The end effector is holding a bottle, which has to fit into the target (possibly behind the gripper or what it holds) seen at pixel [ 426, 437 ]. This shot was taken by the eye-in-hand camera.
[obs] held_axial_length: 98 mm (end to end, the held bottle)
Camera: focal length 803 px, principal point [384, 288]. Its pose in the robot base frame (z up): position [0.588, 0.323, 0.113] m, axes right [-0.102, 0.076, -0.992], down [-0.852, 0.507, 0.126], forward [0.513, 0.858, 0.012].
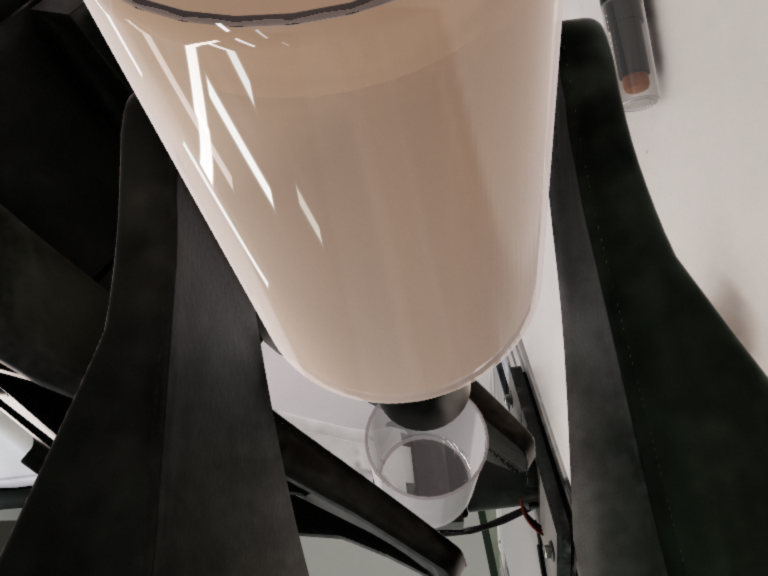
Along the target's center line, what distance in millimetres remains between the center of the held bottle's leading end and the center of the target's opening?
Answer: 11 mm

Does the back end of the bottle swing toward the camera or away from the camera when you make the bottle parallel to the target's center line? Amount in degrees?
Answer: 1 degree away

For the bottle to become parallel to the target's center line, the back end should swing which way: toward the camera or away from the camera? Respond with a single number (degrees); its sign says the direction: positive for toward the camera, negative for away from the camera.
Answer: -1

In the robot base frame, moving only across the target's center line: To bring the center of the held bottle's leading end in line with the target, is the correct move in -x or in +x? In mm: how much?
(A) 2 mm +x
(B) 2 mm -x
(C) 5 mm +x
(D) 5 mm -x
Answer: D

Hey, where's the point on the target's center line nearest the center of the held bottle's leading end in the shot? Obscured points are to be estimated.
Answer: [427, 414]

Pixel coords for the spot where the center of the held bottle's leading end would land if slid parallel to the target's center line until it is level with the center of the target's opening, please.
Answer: [423, 414]

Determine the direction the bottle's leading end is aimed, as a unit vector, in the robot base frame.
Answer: [0.00, 1.00, -0.05]

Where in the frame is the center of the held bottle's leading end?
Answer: [424, 389]

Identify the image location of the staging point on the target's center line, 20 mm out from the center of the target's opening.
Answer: [428, 394]

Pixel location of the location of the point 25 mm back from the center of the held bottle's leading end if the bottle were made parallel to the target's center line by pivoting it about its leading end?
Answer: [426, 320]

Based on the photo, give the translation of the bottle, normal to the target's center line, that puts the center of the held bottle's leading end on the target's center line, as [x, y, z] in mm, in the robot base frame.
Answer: [-4.7, 0.0, 0.0]

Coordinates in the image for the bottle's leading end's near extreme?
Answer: [422, 434]

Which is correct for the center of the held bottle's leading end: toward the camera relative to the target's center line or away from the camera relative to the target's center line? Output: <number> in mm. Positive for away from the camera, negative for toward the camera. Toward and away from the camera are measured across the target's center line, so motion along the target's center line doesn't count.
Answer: 5

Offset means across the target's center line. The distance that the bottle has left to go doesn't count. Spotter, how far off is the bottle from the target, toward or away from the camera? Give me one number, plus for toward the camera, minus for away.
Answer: -5 mm

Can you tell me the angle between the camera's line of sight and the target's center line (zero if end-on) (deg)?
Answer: 20

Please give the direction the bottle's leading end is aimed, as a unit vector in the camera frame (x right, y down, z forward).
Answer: [0.13, 0.50, 0.86]

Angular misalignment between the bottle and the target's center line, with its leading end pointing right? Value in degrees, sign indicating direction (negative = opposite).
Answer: 6

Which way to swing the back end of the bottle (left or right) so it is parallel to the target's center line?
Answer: right

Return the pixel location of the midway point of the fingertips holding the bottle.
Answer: [380, 131]
